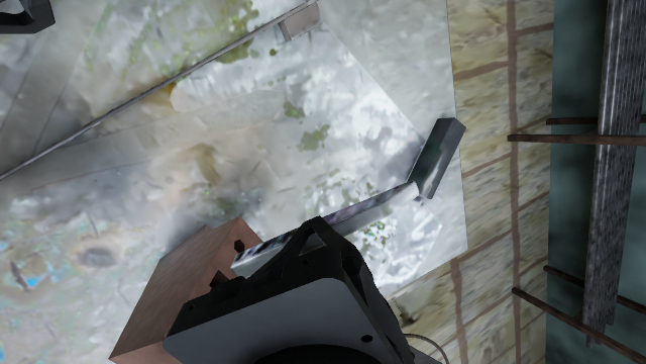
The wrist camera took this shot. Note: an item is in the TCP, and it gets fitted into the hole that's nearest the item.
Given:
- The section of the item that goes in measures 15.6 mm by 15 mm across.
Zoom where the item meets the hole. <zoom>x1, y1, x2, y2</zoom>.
<zoom>190, 210, 320, 340</zoom>
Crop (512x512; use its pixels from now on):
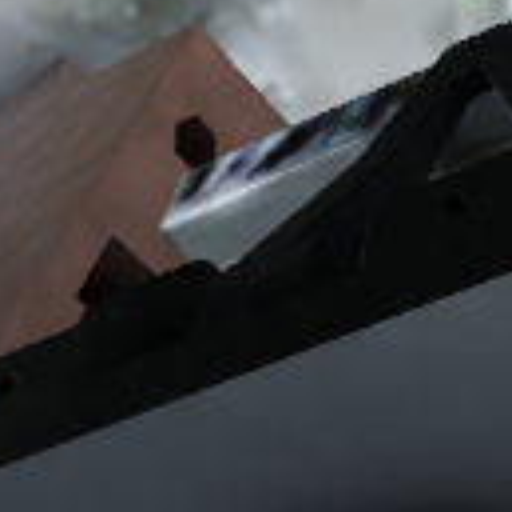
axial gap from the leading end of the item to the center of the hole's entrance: 32.2 mm
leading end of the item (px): (190, 224)
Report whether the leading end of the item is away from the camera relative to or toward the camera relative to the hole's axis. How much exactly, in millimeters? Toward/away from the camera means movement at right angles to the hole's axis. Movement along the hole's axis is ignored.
9.2 mm toward
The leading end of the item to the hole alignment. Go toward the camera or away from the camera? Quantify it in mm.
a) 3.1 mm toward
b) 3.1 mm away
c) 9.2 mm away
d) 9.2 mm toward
c
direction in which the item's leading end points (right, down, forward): [-0.89, 0.42, 0.19]
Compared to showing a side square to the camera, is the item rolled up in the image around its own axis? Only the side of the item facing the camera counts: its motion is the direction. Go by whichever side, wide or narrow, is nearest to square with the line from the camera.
no
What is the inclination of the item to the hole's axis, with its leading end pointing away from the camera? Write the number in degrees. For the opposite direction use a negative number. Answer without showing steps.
-8
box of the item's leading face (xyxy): [155, 172, 222, 279]
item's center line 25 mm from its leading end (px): (296, 179)
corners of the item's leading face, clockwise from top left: (179, 172), (222, 220), (201, 279), (155, 229)
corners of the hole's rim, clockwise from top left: (111, 233), (159, 278), (127, 343), (75, 297)
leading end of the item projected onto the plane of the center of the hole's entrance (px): (77, 273)
